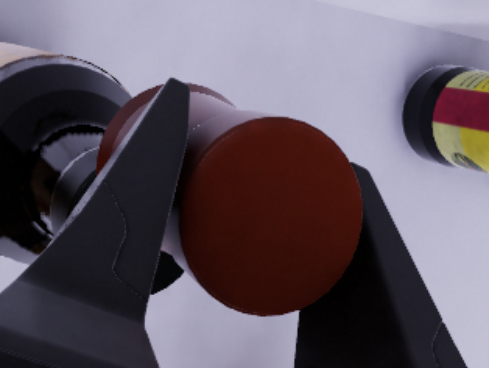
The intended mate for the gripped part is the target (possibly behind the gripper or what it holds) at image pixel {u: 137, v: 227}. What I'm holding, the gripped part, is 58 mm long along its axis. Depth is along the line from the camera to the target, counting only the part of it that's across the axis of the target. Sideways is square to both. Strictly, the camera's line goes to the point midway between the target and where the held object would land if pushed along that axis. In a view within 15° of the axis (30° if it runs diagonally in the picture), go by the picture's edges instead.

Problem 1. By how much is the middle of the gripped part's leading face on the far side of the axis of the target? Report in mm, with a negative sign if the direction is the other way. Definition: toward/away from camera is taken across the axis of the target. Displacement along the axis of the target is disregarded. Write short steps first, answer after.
Leading end at (180, 167), target at (137, 227)
Gap along the axis ≈ 3.6 mm
Pushed straight on, it lands at (174, 165)
Its miss has a component of 1.5 px farther from the camera
Scale that way ≈ 4.02 px/mm
Offset = 1.5 / 4.02 = 0.4 mm
Answer: +0.4

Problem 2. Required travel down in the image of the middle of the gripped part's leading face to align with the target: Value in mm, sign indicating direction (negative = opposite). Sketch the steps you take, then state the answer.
Leading end at (180, 167), target at (137, 227)
Gap along the axis ≈ 3.6 mm
Pushed straight on, it lands at (174, 165)
Its miss has a component of 72.4 px up in the image
Scale that way ≈ 4.4 px/mm
Offset = 72.4 / 4.4 = 16.5 mm
Answer: +16.5

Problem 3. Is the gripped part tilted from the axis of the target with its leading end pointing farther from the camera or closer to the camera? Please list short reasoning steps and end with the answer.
Leading end at (180, 167)
50 mm back along its center line: (261, 204)
If it were straight, that would be at (284, 213)
The difference has a component of 23.5 px closer to the camera
At about 5.09 px/mm, that's 23.5 / 5.09 = 4.6 mm
Its tail end leans asin(4.6 / 50) = 5° that way, so its leading end points farther from the camera
Answer: Farther

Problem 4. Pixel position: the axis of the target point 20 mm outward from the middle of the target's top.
(167, 249)

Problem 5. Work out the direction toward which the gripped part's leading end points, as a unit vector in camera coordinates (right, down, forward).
[-0.34, -0.05, 0.94]

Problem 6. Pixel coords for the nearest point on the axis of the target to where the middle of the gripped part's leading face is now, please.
(142, 231)
